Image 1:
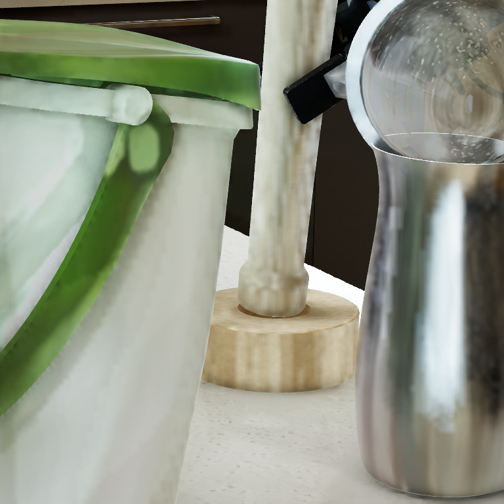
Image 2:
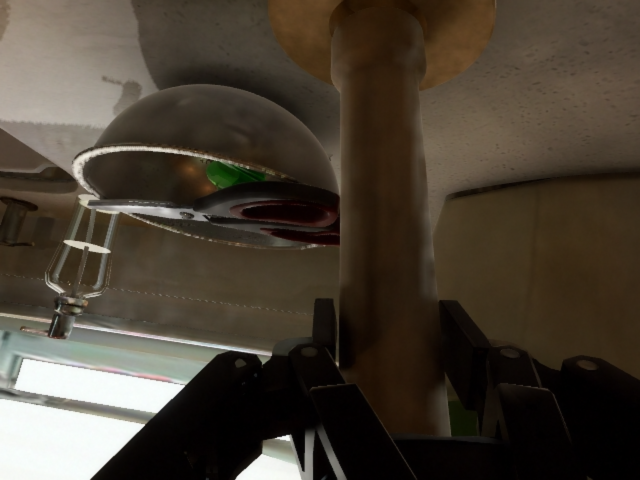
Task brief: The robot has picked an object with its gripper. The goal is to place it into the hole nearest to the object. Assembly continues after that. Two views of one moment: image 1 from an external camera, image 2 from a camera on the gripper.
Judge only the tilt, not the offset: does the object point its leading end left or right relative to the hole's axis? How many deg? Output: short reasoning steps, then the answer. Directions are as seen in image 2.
Leading end at (376, 39)
50 mm back along its center line: (381, 139)
If it were straight, that would be at (363, 139)
The difference has a component of 17.7 px right
At about 2.45 px/mm, that's 17.7 / 2.45 = 7.2 mm
Its rear end leans asin(7.2 / 50) = 8° that way, so its leading end points left
So: Left, 8°

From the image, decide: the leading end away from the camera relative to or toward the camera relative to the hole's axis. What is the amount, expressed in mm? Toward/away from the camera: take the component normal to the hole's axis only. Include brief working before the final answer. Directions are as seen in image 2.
Image 2: leading end at (376, 39), hole at (377, 30)
Image 1: leading end at (271, 303), hole at (274, 308)
Let g be the gap along the axis, d the offset away from image 2's camera, and s the offset to the right in image 2
s ≈ 0.3 mm
In image 2 it looks 3.5 mm out along the axis: 0.75 g + 0.66 d = 3.5
In image 1 it looks 2.4 mm out along the axis: 0.96 g - 0.11 d - 0.26 s = 2.4
Solving: g = 2.8 mm, d = 2.1 mm
So: Away, 2.1 mm

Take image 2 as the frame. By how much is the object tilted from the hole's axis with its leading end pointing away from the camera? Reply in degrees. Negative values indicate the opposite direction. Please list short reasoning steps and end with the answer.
If it were straight, the object would be seen about 50° from end-on
It's seen about 49° from end-on
Its rear end leans 50 - 49 = 1° toward the camera, so its leading end points away from the camera
So: 1

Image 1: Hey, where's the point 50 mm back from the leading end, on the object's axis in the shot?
(279, 221)

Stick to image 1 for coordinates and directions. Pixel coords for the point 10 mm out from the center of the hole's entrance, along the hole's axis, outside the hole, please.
(274, 291)

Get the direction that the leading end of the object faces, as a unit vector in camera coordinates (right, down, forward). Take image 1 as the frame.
[-0.09, 0.93, 0.37]

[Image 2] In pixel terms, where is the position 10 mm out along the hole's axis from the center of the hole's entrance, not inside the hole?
(374, 49)

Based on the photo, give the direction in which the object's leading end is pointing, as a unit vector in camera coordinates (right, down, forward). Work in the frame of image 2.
[0.00, -0.95, 0.30]

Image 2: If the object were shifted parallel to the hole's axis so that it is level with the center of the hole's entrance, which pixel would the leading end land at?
(377, 33)

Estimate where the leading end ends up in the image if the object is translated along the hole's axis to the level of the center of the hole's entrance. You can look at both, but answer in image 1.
(271, 308)

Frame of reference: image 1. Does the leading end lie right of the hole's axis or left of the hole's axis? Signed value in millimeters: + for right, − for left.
-1.8

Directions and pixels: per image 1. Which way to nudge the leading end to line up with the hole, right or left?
Right
